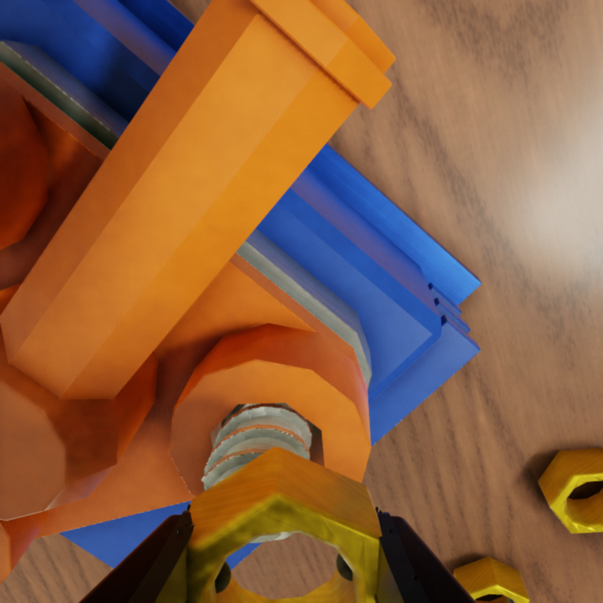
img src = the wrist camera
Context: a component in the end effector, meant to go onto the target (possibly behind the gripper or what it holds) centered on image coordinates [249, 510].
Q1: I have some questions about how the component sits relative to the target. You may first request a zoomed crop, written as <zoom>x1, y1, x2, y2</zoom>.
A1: <zoom>80, 273, 410, 603</zoom>
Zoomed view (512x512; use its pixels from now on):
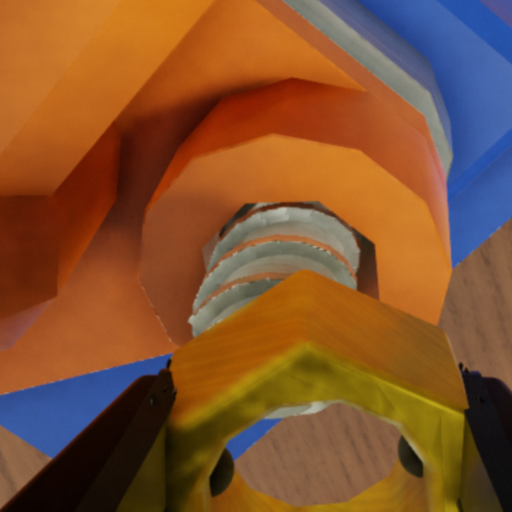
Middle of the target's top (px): (262, 368)
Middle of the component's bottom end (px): (314, 412)
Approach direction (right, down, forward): [0.08, -0.37, 0.93]
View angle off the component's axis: 33 degrees
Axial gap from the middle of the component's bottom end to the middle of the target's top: 6 mm
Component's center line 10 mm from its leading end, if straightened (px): (303, 490)
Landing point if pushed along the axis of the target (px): (320, 373)
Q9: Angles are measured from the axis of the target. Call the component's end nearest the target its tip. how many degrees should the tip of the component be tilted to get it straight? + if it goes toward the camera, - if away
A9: +13°
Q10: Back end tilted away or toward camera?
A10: toward
